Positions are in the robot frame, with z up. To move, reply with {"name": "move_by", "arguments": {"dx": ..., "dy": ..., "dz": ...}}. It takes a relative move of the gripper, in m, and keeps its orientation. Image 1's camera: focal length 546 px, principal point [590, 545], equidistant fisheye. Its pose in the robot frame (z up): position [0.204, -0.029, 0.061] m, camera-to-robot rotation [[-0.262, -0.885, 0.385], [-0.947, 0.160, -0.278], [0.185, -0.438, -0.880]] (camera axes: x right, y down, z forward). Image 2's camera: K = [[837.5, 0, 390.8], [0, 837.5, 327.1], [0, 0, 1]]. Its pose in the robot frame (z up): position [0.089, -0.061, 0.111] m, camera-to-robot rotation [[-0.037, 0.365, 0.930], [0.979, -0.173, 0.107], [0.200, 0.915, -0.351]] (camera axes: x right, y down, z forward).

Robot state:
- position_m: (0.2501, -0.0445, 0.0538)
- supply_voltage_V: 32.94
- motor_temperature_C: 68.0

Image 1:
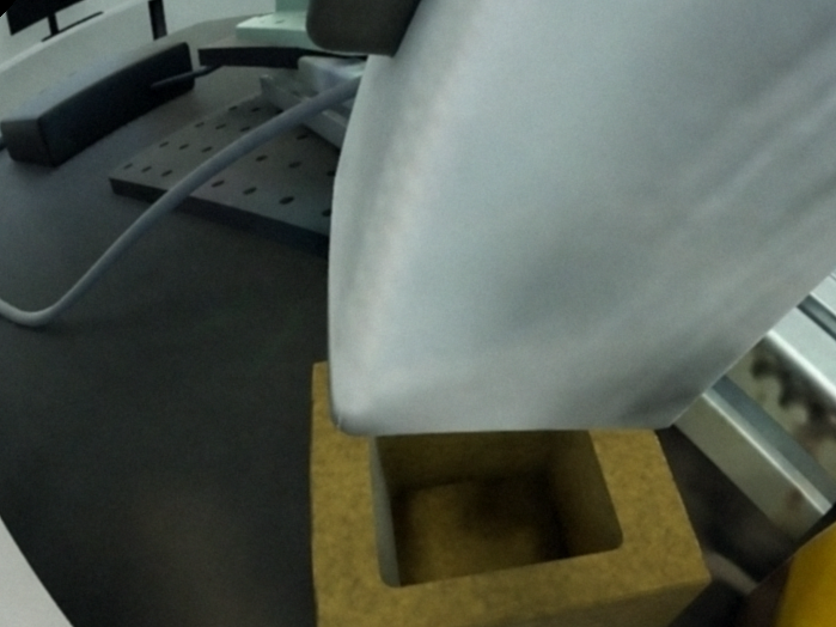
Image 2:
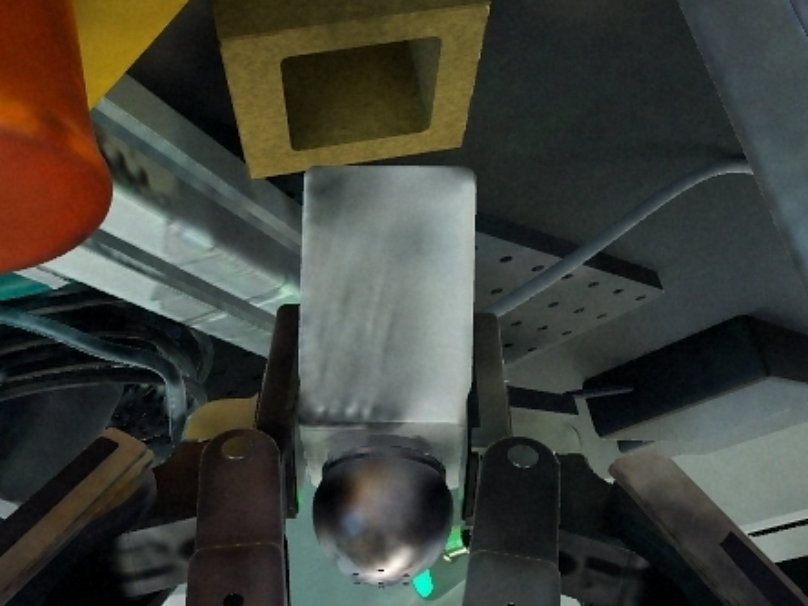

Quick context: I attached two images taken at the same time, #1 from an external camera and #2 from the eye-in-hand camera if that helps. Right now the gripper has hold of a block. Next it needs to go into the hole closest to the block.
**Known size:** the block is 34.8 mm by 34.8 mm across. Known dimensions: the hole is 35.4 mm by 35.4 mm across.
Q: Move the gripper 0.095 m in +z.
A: {"name": "move_by", "arguments": {"dx": 0.0000, "dy": 0.0000, "dz": 0.0950}}
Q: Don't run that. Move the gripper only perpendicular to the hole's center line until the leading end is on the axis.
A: {"name": "move_by", "arguments": {"dx": -0.0001, "dy": -0.0003, "dz": 0.0000}}
